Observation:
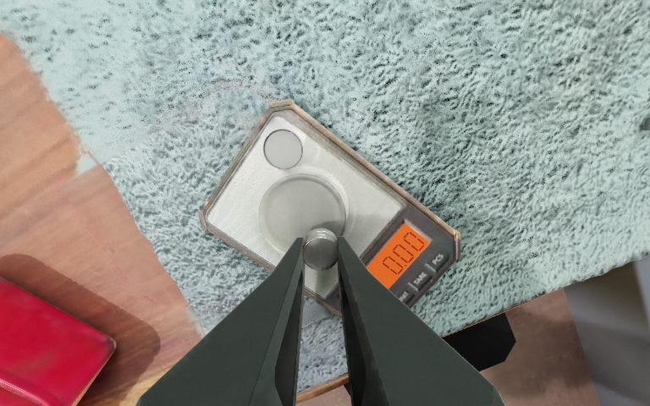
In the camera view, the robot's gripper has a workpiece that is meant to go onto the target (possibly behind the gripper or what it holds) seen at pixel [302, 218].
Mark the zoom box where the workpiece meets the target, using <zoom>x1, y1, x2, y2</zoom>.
<zoom>230, 160, 430, 360</zoom>
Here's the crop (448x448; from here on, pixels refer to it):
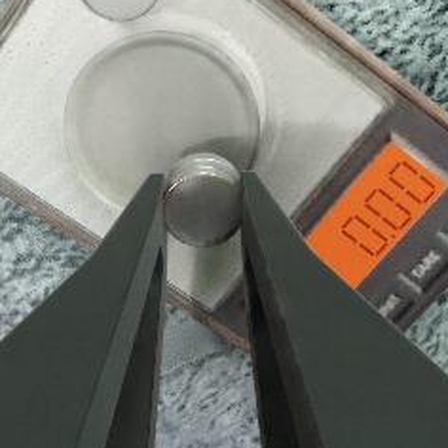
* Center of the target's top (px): (161,129)
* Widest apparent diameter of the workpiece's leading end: 77 px
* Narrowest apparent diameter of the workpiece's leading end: 69 px
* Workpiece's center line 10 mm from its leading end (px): (202,209)
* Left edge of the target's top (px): (63,116)
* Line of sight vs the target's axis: 17°
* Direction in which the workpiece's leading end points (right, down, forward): [-0.01, -0.28, 0.96]
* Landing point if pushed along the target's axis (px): (203,173)
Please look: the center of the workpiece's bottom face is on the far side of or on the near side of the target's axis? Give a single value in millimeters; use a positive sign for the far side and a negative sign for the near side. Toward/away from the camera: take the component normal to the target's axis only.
9.1
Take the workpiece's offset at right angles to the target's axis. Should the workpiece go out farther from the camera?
No
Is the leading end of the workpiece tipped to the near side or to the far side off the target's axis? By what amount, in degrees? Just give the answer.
3° to the near side
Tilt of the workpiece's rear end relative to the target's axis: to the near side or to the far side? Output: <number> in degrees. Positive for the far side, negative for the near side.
3
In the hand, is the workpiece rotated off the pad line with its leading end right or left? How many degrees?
0°
